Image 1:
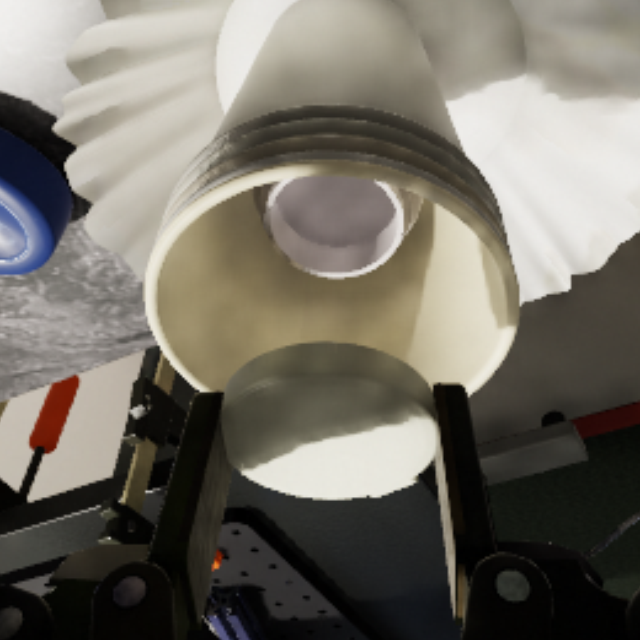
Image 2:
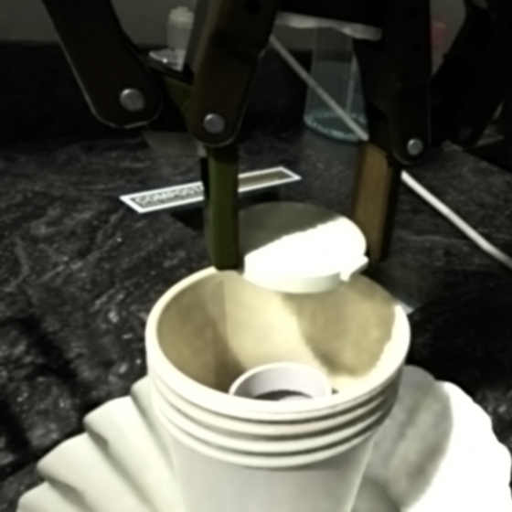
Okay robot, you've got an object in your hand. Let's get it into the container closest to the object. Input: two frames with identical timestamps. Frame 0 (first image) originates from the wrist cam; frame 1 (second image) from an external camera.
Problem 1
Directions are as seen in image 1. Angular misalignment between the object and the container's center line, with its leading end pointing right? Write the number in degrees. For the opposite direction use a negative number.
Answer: -1
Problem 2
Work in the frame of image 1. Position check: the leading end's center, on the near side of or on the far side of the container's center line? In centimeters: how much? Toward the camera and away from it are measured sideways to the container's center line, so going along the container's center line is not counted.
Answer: Near side, 0.03 cm
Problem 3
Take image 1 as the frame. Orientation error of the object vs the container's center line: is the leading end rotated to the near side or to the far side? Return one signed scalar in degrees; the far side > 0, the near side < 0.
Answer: -3
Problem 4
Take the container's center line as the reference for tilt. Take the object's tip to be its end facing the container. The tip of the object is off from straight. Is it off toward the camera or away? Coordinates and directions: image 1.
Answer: toward
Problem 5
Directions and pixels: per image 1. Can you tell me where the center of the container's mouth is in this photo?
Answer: (328, 319)
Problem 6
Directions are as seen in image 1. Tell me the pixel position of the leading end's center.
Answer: (328, 410)
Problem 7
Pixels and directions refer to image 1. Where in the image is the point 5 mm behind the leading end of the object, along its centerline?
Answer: (327, 431)
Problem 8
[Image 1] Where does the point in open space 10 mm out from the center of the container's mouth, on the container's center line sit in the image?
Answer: (327, 351)
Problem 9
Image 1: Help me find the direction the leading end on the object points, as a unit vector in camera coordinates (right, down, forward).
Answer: [0.04, -0.65, 0.75]
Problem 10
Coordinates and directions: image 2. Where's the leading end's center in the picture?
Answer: (296, 253)
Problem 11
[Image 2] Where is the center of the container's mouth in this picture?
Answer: (288, 319)
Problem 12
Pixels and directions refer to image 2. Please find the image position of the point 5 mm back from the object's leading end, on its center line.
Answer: (297, 240)
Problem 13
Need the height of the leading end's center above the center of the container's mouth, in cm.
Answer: 2.63 cm
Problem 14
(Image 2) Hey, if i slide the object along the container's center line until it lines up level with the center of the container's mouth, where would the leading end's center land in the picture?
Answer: (289, 318)
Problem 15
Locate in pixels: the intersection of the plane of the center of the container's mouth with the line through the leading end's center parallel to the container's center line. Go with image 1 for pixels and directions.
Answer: (331, 318)
